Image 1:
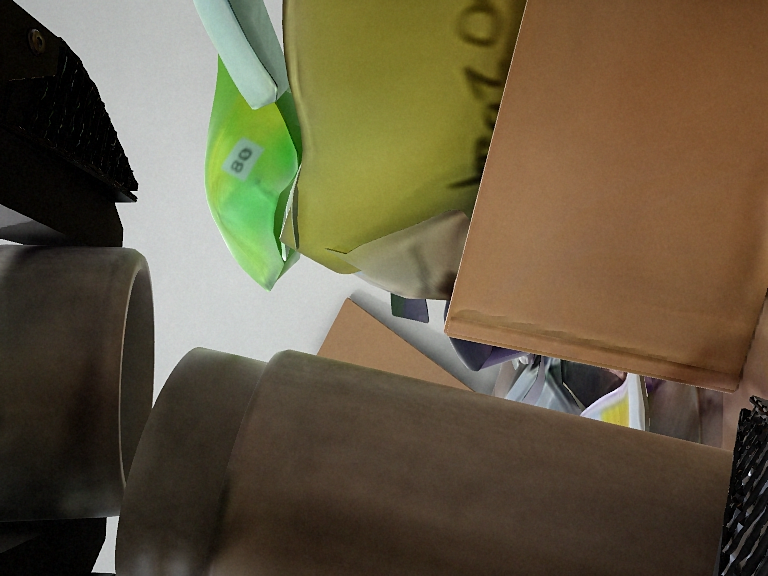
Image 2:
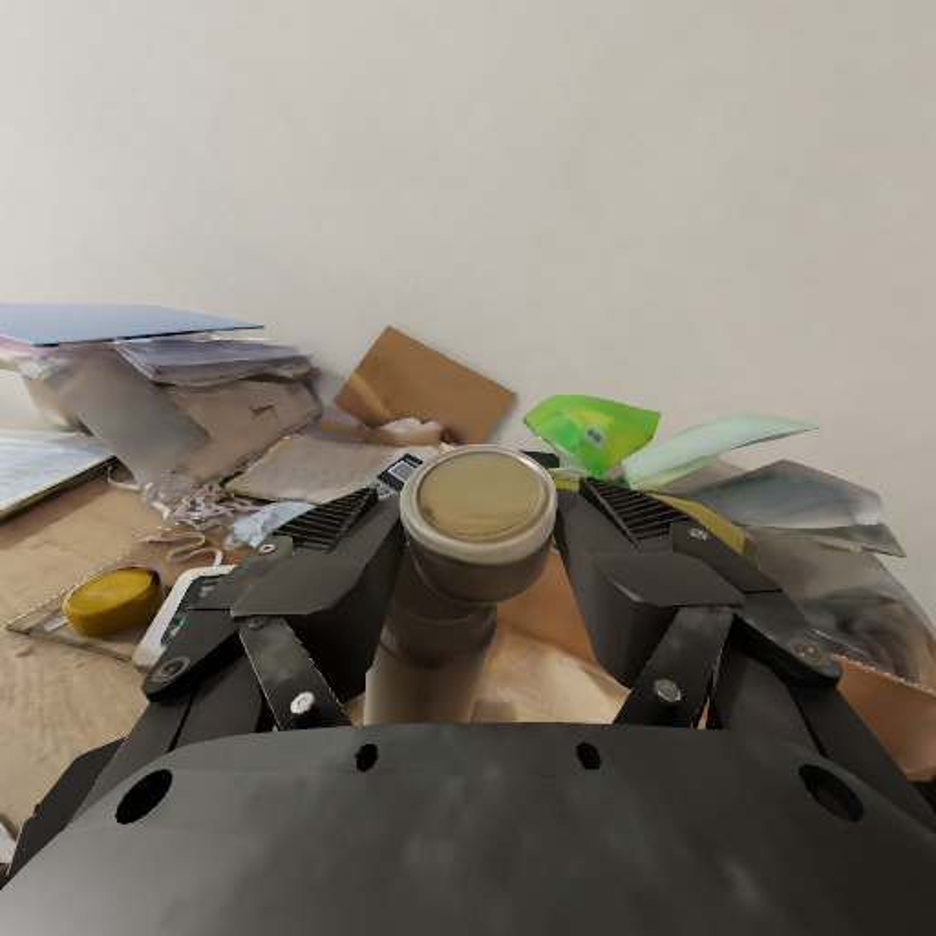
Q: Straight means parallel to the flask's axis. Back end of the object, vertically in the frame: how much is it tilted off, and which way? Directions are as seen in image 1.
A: 13.7°, down

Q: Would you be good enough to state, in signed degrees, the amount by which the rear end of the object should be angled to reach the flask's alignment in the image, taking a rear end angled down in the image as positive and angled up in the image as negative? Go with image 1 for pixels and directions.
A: -13.7°

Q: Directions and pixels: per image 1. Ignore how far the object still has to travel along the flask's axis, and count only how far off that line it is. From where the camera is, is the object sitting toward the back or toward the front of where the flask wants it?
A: back

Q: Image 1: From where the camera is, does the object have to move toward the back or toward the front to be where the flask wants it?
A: front

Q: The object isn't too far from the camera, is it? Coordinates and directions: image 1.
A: Yes, it is.

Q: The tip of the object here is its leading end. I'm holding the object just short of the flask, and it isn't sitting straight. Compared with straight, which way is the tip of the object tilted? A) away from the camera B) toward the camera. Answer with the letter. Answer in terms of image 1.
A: A

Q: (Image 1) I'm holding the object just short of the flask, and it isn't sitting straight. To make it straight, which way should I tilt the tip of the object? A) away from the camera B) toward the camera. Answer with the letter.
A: B

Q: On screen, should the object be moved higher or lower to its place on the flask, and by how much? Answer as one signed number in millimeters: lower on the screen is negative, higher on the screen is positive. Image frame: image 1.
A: -17.5 mm

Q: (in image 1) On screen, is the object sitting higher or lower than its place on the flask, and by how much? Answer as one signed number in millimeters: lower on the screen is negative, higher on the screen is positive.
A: +17.5 mm

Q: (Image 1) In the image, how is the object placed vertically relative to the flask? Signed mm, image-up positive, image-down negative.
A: +17.5 mm
